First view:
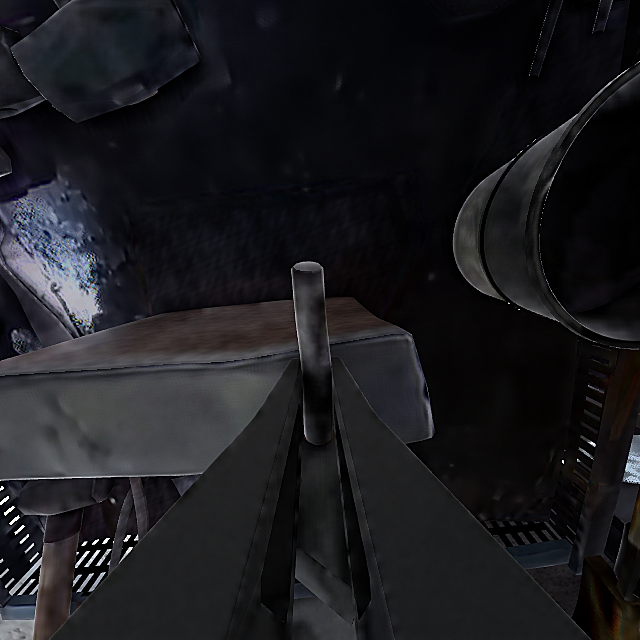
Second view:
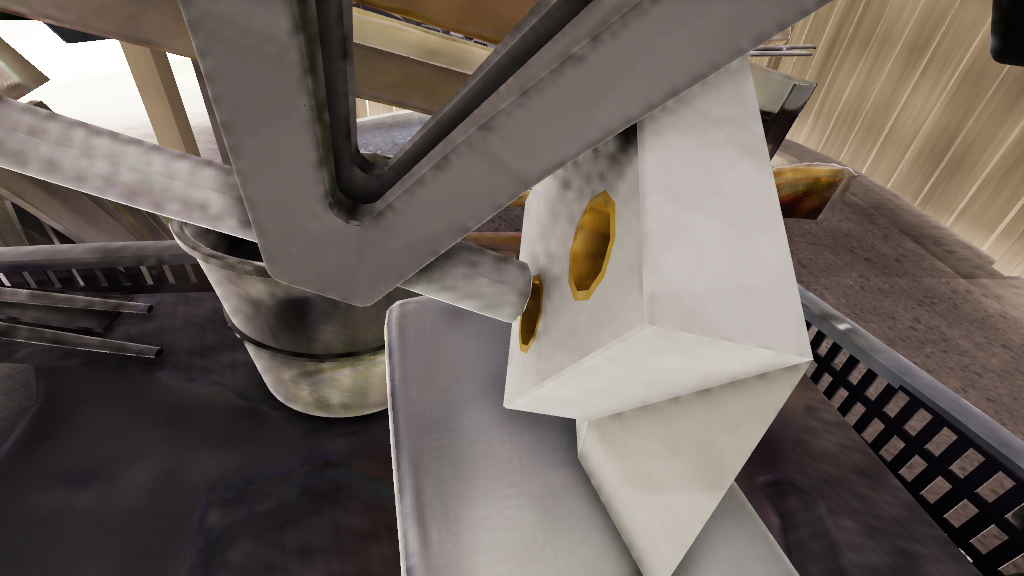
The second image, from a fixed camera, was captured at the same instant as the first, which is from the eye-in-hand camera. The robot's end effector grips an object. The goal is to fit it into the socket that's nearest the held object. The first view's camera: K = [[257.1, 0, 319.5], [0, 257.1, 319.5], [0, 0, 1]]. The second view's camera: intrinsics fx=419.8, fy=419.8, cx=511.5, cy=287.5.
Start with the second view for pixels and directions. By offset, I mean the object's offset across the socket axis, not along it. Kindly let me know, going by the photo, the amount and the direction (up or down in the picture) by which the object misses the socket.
Up, 3.0 mm
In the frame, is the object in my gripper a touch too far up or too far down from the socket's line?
up
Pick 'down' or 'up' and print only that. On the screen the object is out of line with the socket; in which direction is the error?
up
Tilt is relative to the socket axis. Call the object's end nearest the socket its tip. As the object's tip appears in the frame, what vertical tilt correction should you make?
Tip tilted up
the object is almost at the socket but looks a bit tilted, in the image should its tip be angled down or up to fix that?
its tip should be angled up.
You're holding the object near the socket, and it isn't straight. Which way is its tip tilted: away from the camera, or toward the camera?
away
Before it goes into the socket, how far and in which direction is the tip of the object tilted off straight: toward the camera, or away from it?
9° away from the camera
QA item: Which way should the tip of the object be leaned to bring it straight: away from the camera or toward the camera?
The tip should be leaned 9° toward the camera.
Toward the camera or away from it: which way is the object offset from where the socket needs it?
Toward
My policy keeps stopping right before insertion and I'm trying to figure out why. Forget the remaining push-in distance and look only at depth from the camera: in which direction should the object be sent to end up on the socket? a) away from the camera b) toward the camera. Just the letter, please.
a
